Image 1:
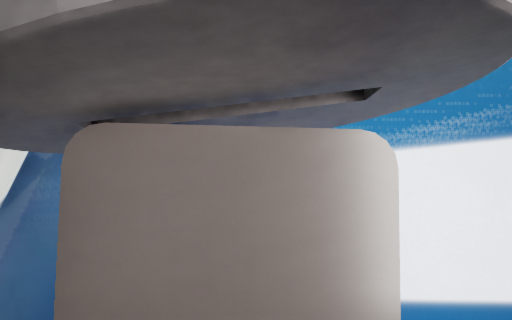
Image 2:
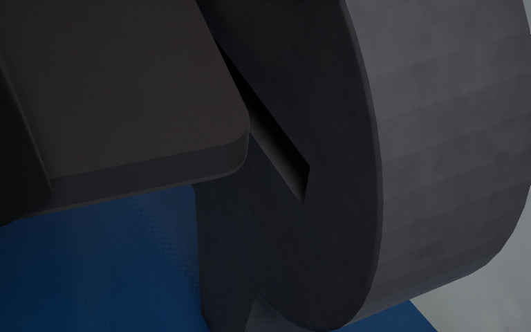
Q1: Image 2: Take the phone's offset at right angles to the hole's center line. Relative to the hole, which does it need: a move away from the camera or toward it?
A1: away
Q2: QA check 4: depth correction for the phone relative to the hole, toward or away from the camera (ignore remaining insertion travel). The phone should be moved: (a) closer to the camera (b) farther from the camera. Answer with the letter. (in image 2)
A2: b
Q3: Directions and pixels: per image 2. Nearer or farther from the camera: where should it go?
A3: farther
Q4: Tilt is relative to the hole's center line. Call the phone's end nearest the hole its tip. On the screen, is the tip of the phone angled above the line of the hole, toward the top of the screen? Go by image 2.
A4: No
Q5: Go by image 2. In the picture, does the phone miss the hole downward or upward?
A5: It misses upward in the picture.
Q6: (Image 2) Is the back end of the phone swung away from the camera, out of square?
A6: Yes
